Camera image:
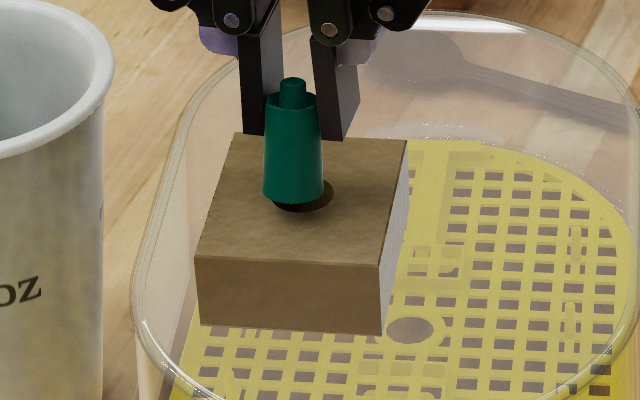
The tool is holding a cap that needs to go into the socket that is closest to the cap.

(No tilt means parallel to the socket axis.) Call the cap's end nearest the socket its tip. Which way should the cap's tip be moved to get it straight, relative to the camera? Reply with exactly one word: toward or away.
away
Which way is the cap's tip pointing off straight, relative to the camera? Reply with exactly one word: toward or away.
toward
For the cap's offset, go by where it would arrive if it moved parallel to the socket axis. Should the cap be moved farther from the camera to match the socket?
Yes
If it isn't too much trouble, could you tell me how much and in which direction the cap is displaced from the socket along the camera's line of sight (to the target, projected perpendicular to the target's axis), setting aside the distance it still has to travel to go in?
7.9 mm toward the camera
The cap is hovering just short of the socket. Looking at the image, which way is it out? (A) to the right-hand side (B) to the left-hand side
B
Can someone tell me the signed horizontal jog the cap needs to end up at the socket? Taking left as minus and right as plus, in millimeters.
+2.8 mm
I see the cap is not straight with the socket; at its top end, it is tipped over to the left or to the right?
It is tipped to the right.
